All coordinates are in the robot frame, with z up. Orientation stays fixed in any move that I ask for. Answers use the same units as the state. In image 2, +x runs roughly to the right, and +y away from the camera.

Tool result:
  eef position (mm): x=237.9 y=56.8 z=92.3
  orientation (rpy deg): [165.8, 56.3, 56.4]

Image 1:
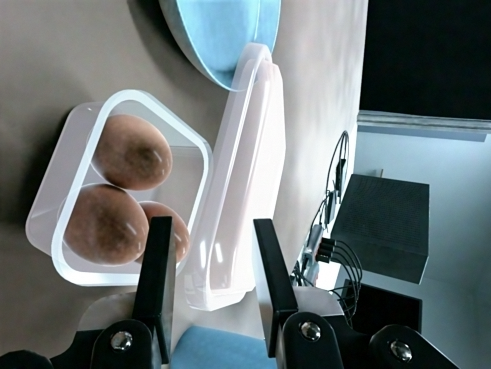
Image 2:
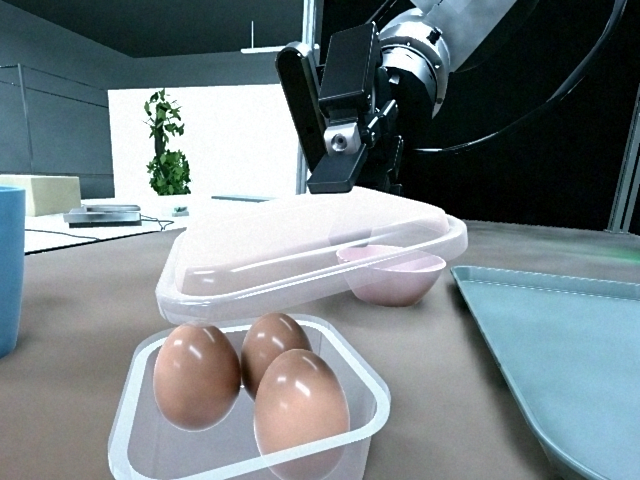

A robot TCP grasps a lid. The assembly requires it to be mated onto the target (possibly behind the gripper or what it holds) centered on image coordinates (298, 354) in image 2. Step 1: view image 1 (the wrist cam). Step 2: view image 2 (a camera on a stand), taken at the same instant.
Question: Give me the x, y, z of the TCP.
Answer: x=237.9 y=56.8 z=92.3
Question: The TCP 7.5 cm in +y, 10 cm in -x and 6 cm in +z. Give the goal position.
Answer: x=137.9 y=131.8 z=152.3
